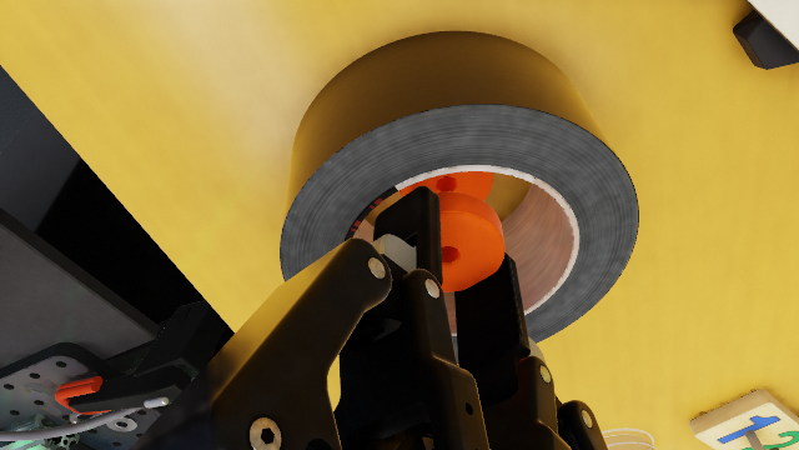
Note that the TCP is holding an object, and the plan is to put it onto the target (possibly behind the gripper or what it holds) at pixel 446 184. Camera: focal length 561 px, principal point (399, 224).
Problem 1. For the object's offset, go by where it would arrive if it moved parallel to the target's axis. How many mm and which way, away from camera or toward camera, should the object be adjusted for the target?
7.5 mm away from the camera.

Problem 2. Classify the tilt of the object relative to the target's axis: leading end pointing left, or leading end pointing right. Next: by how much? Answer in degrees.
right, 5.1 deg

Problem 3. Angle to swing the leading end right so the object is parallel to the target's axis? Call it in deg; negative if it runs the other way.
-5.1

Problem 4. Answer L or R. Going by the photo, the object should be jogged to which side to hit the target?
R

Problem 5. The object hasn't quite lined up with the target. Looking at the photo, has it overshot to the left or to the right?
It has overshot to the left.

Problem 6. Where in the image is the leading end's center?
(446, 233)

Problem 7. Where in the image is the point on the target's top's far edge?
(453, 219)

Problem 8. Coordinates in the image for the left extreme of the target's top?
(400, 194)

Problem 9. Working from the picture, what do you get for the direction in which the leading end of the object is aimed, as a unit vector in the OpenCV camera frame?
[0.02, -0.67, 0.74]

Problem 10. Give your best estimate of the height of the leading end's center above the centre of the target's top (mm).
34.2 mm

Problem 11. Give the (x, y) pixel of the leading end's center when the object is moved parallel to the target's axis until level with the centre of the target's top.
(434, 171)

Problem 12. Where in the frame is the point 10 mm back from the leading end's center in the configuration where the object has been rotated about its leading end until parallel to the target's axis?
(450, 255)
